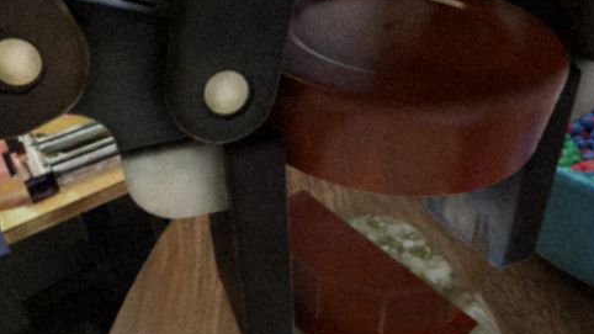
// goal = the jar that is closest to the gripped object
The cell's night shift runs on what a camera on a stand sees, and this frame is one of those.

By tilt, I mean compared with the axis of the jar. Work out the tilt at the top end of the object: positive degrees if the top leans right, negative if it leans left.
+5°
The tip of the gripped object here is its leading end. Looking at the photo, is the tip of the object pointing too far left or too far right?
It's pointing too far left.
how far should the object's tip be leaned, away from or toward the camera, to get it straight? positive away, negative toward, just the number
-5°
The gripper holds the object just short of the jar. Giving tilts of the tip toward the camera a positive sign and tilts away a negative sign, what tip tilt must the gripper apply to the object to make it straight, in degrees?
+5°
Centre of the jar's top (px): (371, 208)
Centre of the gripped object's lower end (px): (377, 96)
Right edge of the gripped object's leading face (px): (536, 117)
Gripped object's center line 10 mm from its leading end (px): (388, 36)
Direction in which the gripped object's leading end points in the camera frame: [0.00, 0.82, 0.58]
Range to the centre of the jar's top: 8.5 cm
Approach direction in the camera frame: [0.06, 0.87, 0.49]
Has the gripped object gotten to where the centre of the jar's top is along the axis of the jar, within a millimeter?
No
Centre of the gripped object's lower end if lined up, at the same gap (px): (381, 96)
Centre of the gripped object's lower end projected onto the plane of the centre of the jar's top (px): (368, 208)
